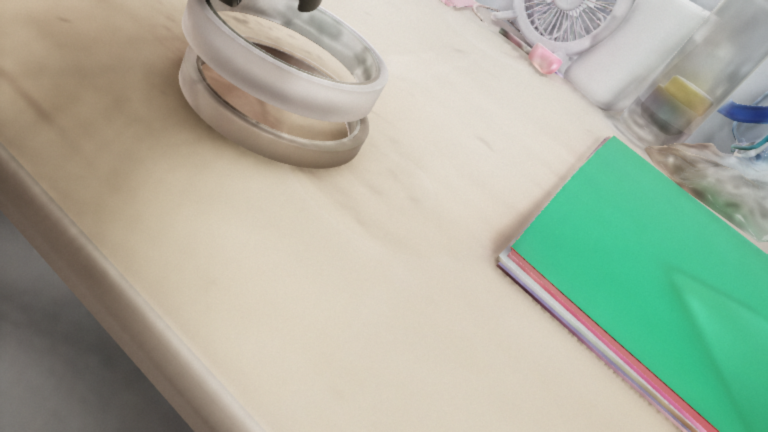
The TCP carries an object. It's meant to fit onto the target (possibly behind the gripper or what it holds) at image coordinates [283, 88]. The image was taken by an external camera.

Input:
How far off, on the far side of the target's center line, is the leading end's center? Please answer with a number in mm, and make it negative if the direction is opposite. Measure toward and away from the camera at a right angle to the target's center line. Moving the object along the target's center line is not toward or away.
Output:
15
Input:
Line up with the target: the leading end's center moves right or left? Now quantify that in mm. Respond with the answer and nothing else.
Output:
5 mm right
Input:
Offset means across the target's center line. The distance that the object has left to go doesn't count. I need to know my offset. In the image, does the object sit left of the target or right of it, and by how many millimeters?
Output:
Left of it, 5 mm
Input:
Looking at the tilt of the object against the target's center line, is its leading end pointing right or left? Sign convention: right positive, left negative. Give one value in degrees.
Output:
-0.3
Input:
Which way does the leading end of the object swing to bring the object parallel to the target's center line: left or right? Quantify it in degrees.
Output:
0.3° right
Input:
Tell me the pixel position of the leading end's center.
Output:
[284, 60]
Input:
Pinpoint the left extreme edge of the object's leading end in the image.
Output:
[186, 11]
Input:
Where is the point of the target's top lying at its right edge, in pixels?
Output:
[370, 129]
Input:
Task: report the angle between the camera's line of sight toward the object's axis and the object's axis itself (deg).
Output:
67.1
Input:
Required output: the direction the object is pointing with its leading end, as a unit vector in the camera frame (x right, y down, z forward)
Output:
[-0.47, 0.71, 0.53]
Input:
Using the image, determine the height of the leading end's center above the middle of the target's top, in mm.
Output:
6
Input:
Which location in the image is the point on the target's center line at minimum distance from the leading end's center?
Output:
[288, 77]
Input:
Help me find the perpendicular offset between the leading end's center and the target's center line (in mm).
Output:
16
